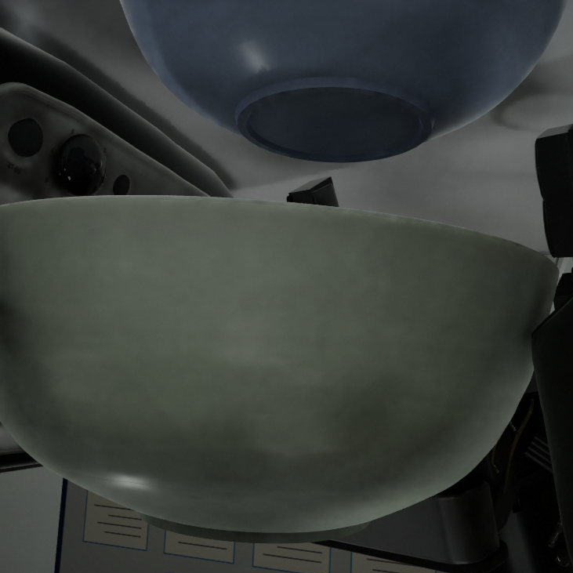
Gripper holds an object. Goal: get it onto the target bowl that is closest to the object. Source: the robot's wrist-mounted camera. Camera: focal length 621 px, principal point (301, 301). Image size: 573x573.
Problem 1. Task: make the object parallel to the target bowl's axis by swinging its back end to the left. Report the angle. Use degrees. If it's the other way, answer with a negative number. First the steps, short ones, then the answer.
Leading end at (267, 265)
50 mm back along its center line: (252, 478)
If it were straight, that would be at (256, 478)
The difference has a component of 3.5 px to the left
At about 4.31 px/mm, that's 3.5 / 4.31 = 0.8 mm
Its back end leans asin(0.8 / 50) = 1° that way, so its leading end points to the right
Final answer: -1
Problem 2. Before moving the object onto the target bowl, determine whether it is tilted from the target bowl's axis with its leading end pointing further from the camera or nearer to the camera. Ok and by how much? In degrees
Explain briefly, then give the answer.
Leading end at (267, 265)
50 mm back along its center line: (252, 478)
If it were straight, that would be at (256, 478)
The difference has a component of 0.7 px further from the camera
At about 0.78 px/mm, that's 0.7 / 0.78 = 0.9 mm
Its back end leans asin(0.9 / 50) = 1° that way, so its leading end points nearer to the camera
Final answer: nearer, 1°
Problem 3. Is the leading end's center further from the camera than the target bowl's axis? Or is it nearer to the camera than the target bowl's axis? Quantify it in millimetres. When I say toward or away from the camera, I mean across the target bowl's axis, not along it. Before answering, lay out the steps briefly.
Leading end at (267, 265), target bowl at (333, 130)
Gap along the axis ≈ 41.7 mm
Pushed straight on, it lands at (276, 100)
Its miss has a component of 27.4 px nearer to the camera
Scale that way ≈ 1.56 px/mm
Offset = 27.4 / 1.56 = 17.6 mm
Final answer: nearer, 17.6 mm
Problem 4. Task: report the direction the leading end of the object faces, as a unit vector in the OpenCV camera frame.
[0.06, -0.99, 0.10]
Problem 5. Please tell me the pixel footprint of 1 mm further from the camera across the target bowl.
1.4
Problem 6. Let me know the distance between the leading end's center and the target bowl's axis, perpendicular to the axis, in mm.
23.3 mm
